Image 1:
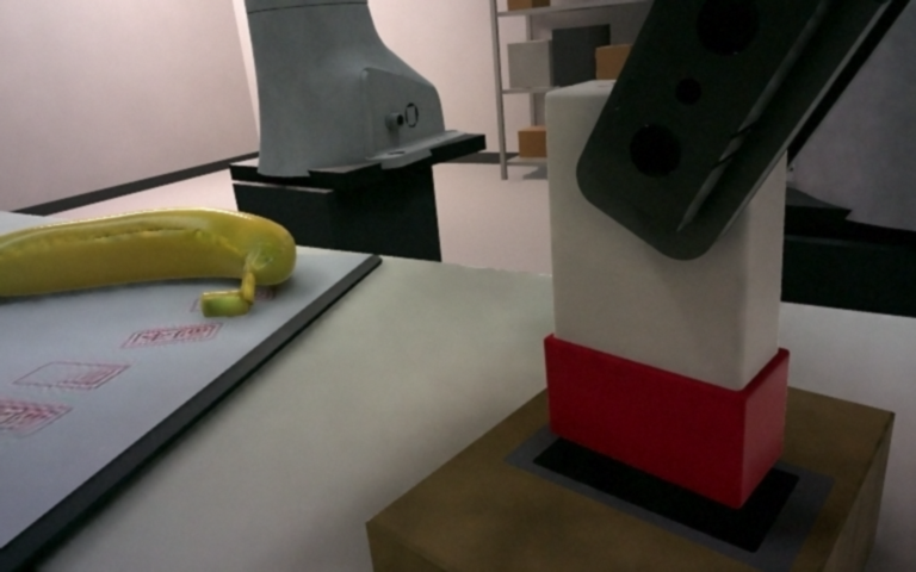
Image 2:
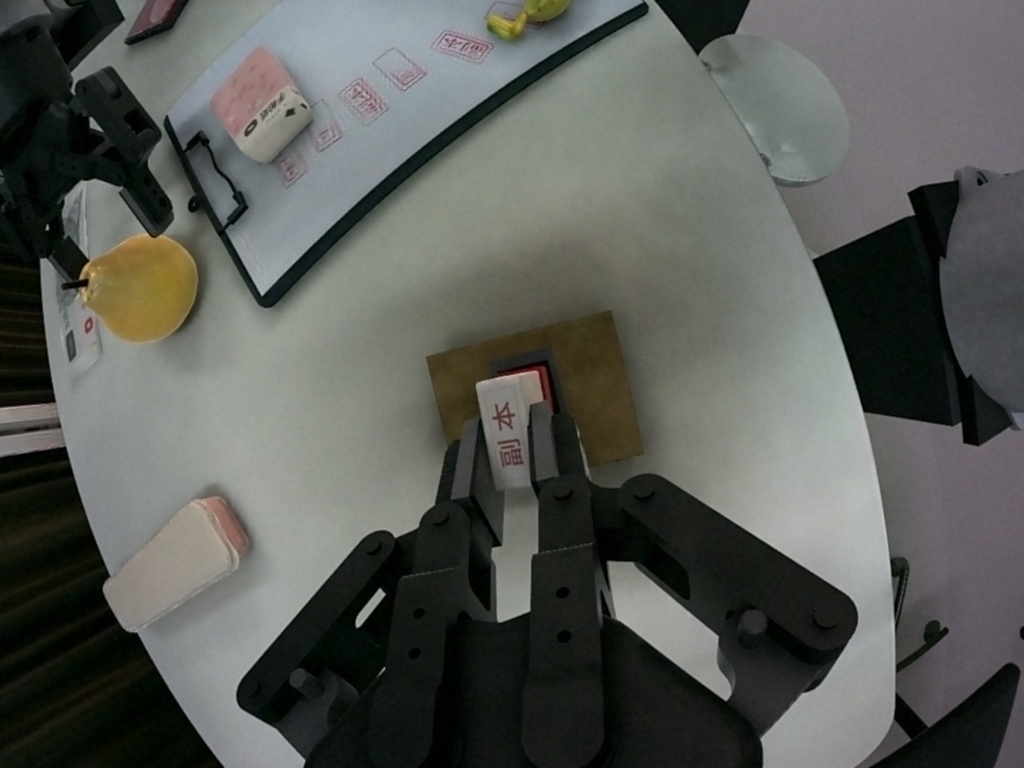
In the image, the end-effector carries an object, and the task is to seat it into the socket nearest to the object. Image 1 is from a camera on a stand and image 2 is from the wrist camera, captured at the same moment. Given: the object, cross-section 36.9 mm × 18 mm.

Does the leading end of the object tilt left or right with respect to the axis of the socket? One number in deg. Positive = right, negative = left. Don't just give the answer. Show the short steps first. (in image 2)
Leading end at (532, 412)
50 mm back along its center line: (514, 428)
If it were straight, that would be at (520, 427)
The difference has a component of 5.8 px left
At about 3.12 px/mm, that's 5.8 / 3.12 = 1.9 mm
Its rear end leans asin(1.9 / 50) = 2° that way, so its leading end points right
Answer: 2
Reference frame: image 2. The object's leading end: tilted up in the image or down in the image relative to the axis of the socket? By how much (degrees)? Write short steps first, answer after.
Leading end at (532, 412)
50 mm back along its center line: (514, 428)
If it were straight, that would be at (520, 427)
The difference has a component of 1.2 px down in the image
At about 3.11 px/mm, that's 1.2 / 3.11 = 0.4 mm
Its rear end leans asin(0.4 / 50) = 0° that way
Answer: 0 degrees
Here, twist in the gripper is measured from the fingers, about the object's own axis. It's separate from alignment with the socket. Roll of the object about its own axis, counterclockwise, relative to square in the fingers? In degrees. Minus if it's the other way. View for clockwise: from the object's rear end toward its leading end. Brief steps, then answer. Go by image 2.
Across its leading end, its midline runs from (524, 370) to (540, 454)
Square in the fingers, that would run from (520, 370) to (543, 453)
So it's rolled about 5° clockwise
Answer: -5
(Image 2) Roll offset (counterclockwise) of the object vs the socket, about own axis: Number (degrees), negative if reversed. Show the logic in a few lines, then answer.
Across its leading end, its midline runs from (524, 370) to (540, 454)
Matched to the socket, that would run from (522, 370) to (542, 454)
So it's rolled about 3° clockwise
Answer: -3
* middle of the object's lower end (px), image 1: (659, 443)
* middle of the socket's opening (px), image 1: (659, 469)
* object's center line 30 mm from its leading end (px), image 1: (659, 293)
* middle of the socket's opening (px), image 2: (533, 412)
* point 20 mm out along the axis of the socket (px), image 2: (529, 416)
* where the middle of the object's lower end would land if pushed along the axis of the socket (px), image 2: (533, 411)
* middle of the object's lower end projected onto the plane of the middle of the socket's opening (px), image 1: (658, 468)
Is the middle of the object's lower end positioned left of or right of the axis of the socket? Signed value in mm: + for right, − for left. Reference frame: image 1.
-0.1
